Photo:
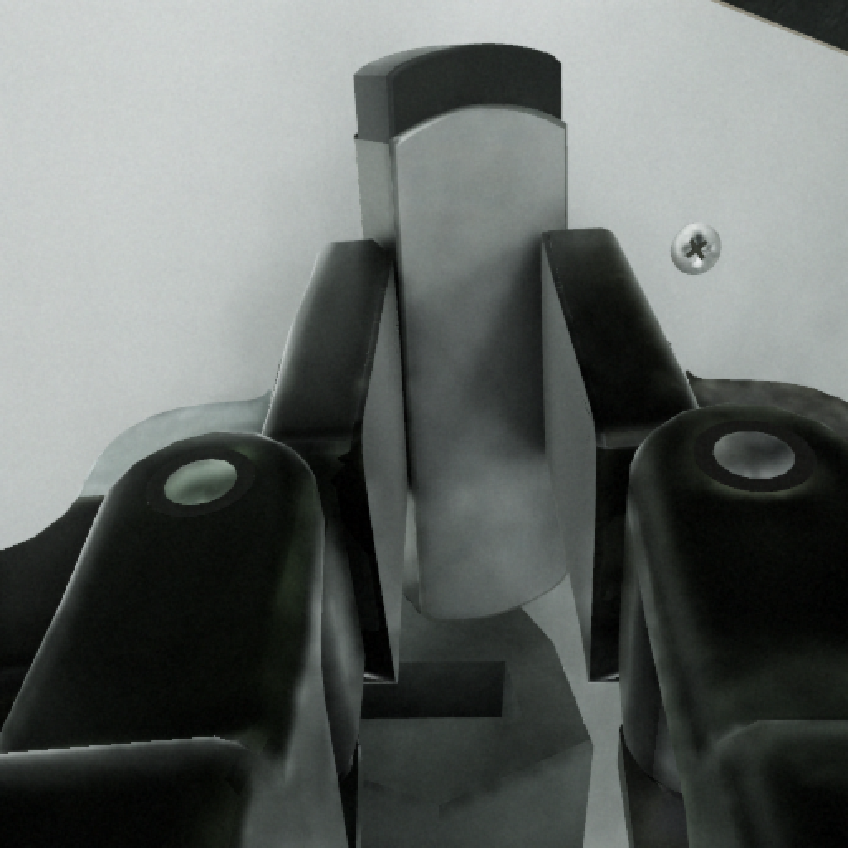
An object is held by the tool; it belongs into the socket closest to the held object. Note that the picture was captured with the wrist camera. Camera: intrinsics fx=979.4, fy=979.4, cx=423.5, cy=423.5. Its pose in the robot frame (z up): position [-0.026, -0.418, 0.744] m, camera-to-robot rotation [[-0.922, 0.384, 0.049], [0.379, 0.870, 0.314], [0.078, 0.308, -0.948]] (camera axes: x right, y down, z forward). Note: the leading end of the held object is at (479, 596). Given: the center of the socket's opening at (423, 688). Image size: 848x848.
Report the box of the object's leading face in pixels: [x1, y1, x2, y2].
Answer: [399, 560, 562, 636]

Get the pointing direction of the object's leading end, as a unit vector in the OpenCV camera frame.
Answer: [0.06, 0.93, 0.36]

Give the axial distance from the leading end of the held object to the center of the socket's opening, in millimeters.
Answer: 5 mm

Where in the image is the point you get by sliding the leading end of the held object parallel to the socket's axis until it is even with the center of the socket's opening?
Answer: (477, 634)

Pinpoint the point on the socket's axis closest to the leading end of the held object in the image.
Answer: (425, 646)

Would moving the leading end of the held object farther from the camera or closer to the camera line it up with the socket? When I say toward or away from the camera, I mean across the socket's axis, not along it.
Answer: Closer

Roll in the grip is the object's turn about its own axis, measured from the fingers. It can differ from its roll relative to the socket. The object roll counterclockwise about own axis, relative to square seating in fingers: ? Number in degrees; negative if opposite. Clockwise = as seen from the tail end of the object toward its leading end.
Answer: 26

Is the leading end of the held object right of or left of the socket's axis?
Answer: Right

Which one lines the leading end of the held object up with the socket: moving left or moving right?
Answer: Left

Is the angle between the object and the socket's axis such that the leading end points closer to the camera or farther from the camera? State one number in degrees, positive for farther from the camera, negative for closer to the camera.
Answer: 4

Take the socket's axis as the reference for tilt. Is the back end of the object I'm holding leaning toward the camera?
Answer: Yes.

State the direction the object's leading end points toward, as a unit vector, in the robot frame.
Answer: [0.32, 0.95, -0.05]

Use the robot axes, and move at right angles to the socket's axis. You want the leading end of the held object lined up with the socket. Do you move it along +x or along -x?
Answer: +x

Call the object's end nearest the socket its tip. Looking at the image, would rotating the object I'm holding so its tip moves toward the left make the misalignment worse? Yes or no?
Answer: No

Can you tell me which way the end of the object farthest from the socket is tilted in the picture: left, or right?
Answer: Left

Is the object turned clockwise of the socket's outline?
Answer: No.

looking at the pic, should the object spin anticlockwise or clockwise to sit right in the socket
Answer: clockwise

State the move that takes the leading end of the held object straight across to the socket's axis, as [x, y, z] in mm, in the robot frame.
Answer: [6.1, -2.8, 10.3]
